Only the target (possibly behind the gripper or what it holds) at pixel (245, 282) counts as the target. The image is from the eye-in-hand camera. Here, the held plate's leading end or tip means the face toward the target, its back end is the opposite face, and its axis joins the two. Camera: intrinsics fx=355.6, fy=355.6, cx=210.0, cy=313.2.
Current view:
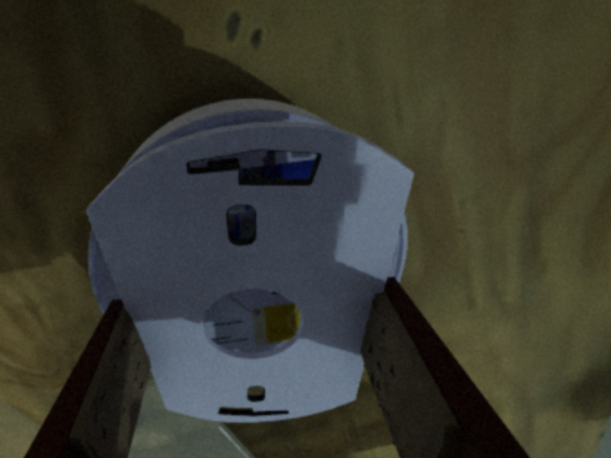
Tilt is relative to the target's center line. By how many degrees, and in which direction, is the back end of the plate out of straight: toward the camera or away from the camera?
5°, away from the camera

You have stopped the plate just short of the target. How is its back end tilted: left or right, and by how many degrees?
Left, 4°

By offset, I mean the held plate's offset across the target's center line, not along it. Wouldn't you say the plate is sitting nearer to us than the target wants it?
Yes
